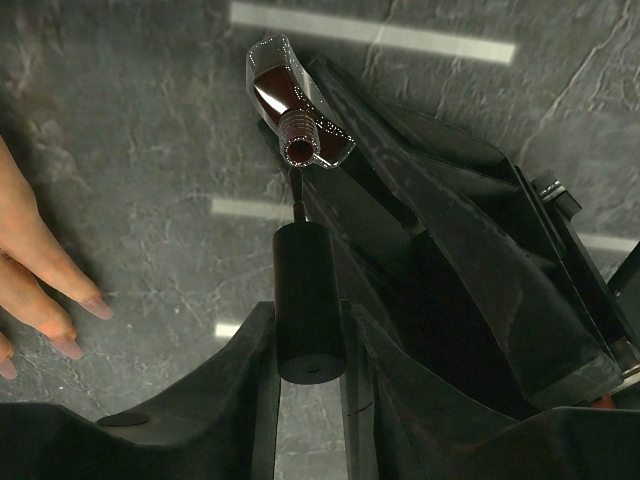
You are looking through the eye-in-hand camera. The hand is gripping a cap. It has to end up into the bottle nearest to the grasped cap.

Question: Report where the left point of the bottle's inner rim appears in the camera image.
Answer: (287, 152)
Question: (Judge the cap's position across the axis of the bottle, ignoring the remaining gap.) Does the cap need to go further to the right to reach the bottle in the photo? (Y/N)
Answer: Y
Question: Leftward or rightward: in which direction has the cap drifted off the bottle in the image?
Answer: Leftward
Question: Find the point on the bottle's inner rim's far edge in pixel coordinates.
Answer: (301, 162)
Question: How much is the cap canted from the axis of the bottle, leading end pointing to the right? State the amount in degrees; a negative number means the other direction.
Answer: -1
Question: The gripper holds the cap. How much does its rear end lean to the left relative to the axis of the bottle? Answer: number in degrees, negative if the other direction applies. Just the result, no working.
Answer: -1
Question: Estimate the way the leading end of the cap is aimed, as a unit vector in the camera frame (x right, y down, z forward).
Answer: [-0.09, -0.78, 0.62]
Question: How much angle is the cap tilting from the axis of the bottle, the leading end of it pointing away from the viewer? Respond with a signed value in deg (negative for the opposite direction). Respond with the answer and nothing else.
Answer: -10
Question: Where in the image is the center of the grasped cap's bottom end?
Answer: (295, 170)
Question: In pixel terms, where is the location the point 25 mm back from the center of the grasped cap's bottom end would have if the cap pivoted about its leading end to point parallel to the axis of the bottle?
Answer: (298, 228)
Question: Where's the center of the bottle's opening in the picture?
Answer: (300, 151)
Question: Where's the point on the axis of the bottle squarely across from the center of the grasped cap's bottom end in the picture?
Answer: (301, 169)
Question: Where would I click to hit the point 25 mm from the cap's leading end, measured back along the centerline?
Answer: (301, 240)
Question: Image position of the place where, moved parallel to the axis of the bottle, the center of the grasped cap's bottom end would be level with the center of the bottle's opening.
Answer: (294, 152)
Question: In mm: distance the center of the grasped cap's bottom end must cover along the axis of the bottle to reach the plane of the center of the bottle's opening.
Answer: 9.3 mm
